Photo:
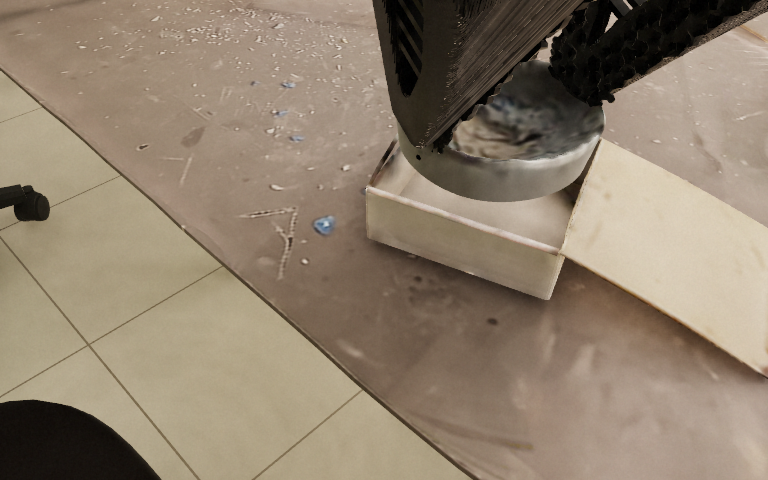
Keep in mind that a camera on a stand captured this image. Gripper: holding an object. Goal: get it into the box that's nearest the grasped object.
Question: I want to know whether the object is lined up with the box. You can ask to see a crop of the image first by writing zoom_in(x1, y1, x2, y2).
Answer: zoom_in(270, 0, 660, 390)
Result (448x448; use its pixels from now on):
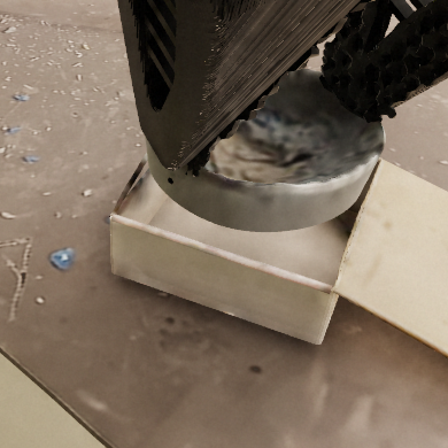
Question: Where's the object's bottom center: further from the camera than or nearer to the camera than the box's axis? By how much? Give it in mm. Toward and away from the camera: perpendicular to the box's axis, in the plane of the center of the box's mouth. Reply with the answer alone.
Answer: 3.7 mm nearer
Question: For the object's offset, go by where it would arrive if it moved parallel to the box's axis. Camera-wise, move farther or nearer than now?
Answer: Farther
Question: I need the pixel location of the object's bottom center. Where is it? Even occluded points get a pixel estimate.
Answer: [253, 167]
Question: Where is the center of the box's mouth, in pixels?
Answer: [254, 187]
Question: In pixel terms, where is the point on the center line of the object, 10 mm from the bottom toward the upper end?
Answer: [260, 131]
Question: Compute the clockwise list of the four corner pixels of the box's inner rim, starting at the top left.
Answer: [194, 113], [382, 161], [333, 286], [112, 216]
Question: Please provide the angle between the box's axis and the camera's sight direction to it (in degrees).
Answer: 54
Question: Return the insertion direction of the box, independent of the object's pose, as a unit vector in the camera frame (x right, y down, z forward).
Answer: [-0.01, 0.72, 0.70]
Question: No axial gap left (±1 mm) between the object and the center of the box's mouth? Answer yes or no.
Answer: No
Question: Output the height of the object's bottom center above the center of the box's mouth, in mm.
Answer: 8.3
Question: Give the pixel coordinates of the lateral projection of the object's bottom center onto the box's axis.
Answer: [258, 159]
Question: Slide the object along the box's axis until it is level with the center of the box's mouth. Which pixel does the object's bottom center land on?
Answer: [249, 196]
